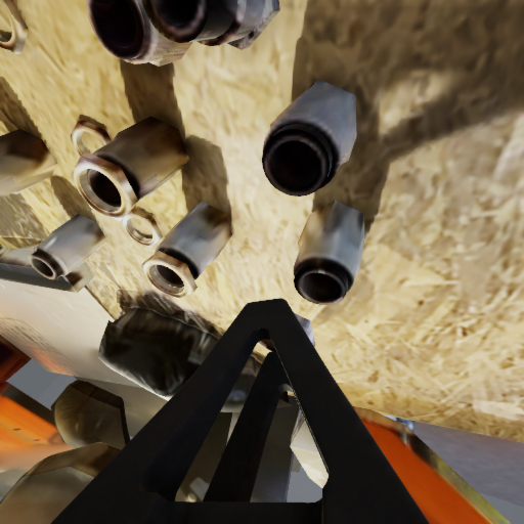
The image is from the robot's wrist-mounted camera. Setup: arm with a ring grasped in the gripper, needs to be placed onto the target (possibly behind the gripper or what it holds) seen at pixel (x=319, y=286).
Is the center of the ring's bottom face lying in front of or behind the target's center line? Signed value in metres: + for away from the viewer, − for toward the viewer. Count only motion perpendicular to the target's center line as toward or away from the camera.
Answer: 0.0097
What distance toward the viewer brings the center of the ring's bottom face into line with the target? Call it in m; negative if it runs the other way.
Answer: 0.0097
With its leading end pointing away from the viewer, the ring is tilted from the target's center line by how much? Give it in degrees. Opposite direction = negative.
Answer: -3.0
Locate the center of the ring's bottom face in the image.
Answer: (280, 328)
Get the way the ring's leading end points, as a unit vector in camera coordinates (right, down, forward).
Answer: [0.33, -0.67, 0.66]
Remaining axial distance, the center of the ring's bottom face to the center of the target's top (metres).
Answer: 0.0182 m
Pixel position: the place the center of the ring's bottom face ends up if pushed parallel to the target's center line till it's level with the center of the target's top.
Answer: (293, 294)
